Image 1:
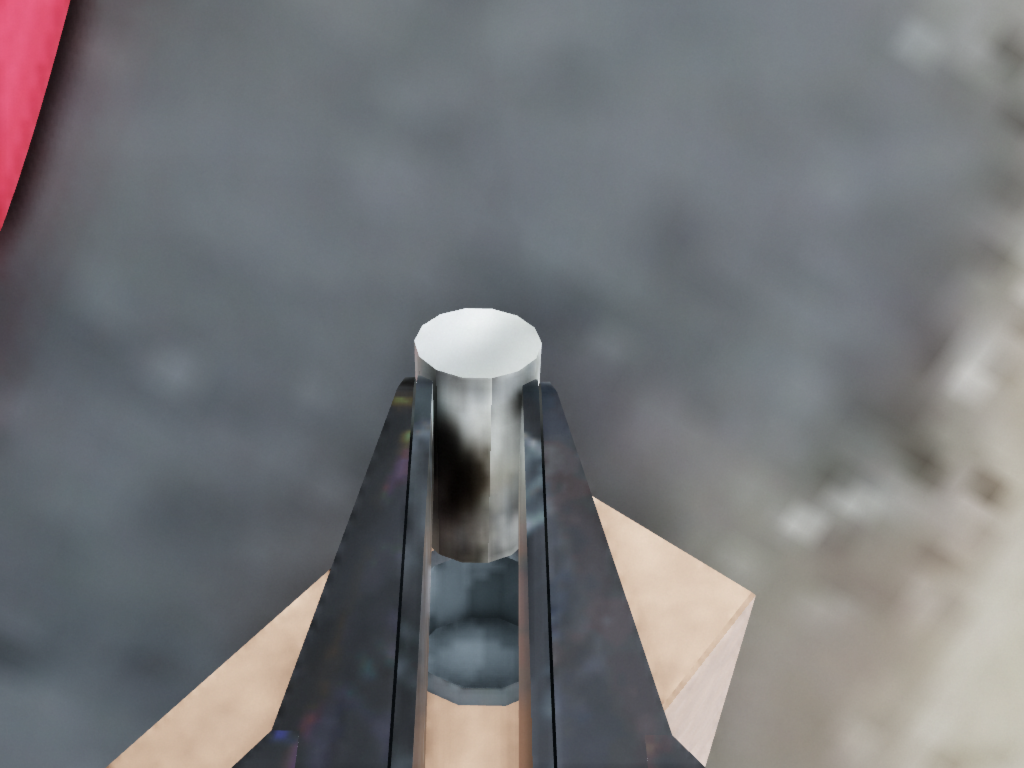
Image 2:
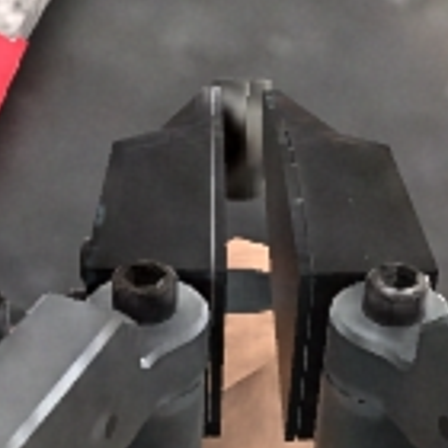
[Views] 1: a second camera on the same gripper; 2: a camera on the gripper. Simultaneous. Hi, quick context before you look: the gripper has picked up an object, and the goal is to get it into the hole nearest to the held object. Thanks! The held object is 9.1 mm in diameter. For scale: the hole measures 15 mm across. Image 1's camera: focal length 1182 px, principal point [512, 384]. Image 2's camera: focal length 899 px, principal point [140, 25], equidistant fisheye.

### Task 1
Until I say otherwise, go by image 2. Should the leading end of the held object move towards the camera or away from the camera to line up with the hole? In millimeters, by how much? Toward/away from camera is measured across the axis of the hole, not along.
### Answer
away, 2.6 mm
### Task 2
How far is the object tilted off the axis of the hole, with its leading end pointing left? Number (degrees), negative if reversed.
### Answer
0
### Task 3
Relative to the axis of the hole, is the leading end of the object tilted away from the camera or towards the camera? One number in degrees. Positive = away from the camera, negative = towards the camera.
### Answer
-9
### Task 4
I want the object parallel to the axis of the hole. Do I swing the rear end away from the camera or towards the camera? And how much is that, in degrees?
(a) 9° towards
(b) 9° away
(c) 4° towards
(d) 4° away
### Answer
a
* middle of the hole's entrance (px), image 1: [482, 618]
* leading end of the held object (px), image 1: [475, 523]
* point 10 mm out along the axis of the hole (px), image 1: [484, 551]
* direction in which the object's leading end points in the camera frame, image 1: [-0.03, 0.81, 0.59]
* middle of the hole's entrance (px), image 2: [240, 289]
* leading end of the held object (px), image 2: [238, 195]
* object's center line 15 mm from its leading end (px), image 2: [240, 97]
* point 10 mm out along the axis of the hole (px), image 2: [242, 232]
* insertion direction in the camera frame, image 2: [0.01, 0.99, 0.13]
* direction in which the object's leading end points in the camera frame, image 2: [0.00, 1.00, -0.02]
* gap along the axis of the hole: 16.9 mm
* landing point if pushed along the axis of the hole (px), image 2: [236, 296]
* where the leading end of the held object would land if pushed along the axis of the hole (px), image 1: [474, 641]
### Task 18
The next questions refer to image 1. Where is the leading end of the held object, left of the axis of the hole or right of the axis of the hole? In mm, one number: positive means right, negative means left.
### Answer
-0.7
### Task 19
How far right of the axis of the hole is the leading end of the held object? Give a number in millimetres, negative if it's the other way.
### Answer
-0.7
